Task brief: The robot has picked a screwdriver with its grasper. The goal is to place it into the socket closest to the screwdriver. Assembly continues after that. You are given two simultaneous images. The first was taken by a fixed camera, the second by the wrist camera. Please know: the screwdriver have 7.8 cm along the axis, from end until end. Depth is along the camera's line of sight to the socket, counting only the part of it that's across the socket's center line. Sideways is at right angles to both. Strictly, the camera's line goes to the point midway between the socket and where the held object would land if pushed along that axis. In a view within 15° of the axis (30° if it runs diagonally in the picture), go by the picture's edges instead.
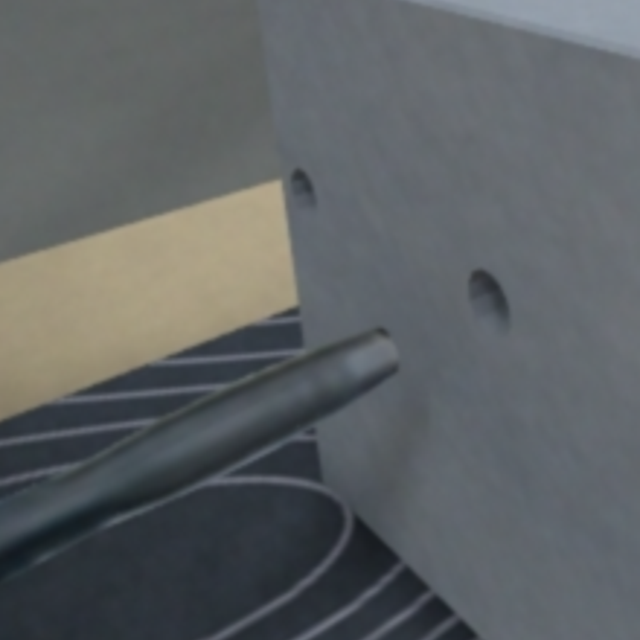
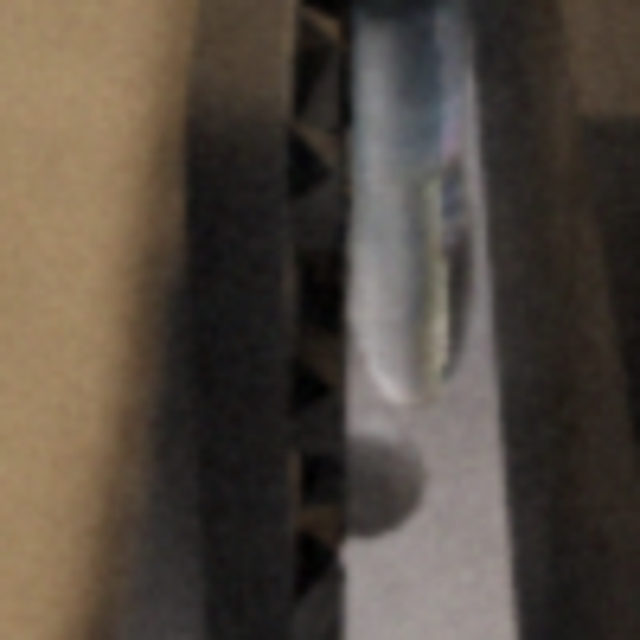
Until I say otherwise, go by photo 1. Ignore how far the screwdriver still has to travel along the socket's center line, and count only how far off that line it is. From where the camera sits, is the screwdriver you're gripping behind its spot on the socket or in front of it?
Behind
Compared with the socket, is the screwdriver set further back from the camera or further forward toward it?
Further back
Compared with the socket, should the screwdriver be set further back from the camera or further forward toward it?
Further forward
